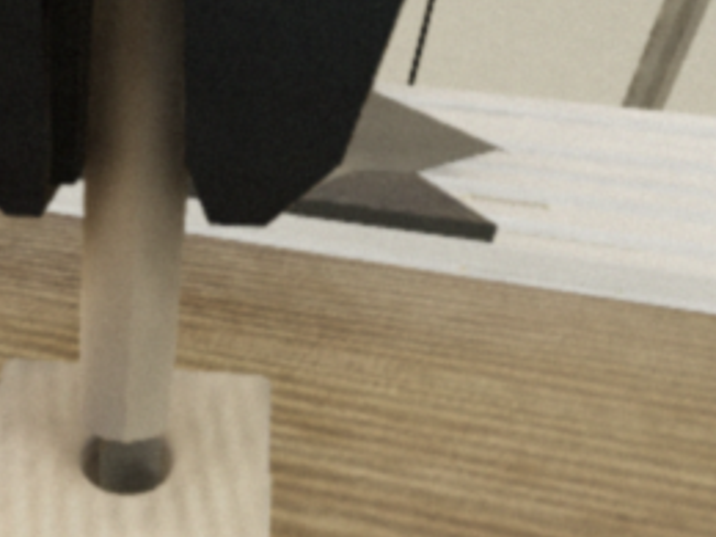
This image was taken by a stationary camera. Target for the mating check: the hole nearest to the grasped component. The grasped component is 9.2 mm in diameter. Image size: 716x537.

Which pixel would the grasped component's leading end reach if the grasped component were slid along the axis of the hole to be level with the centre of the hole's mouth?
[123, 458]

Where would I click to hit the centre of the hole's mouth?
[126, 457]

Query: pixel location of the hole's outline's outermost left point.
[80, 456]

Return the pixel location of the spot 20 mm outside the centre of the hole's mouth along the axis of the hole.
[129, 307]

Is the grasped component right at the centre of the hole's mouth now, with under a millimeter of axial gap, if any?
No

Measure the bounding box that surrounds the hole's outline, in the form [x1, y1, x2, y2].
[80, 424, 173, 491]

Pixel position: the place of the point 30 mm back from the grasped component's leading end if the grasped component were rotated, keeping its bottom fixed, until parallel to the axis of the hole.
[127, 156]

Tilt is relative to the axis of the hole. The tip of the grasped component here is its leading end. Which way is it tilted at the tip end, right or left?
left

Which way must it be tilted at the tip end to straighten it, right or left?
right

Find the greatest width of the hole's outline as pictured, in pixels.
93 px

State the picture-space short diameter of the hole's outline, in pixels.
67 px

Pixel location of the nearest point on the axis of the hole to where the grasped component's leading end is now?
[127, 420]

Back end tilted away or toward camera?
away

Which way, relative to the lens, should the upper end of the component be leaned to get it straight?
Toward the lens

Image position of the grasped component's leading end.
[123, 421]

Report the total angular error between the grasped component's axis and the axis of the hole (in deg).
18.2 degrees
